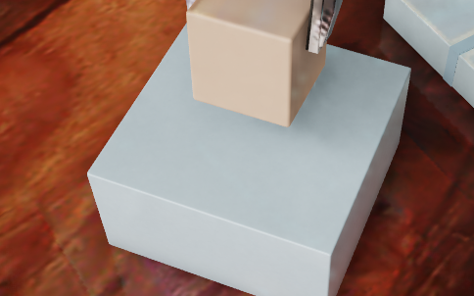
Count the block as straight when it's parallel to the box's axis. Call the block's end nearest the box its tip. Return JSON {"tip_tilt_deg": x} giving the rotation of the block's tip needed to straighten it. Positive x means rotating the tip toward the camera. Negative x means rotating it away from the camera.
{"tip_tilt_deg": -5.7}

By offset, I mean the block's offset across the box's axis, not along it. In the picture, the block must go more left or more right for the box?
More left

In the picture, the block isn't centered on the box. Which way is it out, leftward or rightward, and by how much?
Rightward, 3.0 mm
